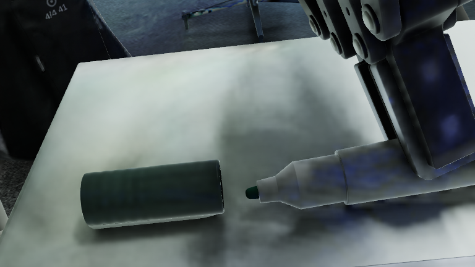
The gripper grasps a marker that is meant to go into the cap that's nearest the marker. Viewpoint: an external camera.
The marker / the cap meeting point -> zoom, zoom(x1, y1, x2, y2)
zoom(160, 107, 320, 267)
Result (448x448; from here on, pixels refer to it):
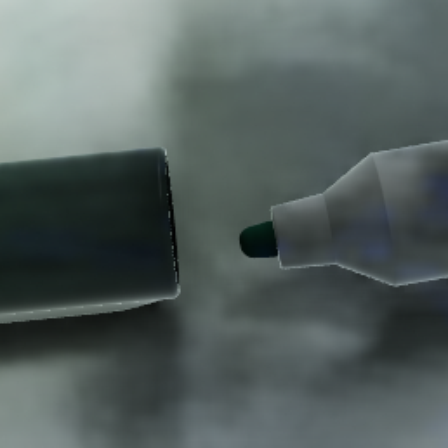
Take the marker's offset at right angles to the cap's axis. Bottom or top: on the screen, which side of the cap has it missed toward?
bottom
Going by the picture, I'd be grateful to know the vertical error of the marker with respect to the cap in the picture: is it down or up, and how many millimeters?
Down, 3.3 mm
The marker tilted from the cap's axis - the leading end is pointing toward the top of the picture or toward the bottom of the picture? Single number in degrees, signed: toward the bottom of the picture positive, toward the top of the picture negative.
4
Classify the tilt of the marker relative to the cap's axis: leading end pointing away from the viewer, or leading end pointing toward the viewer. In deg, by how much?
1° away
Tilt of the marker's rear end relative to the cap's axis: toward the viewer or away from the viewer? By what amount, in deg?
1° toward
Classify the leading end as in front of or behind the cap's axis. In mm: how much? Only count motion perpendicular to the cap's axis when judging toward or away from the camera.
Can't tell exactly from this view: somewhere between 8.0 mm in front and 15.0 mm behind. I'd look again from closer, or from another side.
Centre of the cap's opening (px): (172, 221)
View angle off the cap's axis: 88°
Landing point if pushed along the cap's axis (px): (174, 250)
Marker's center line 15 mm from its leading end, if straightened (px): (374, 230)
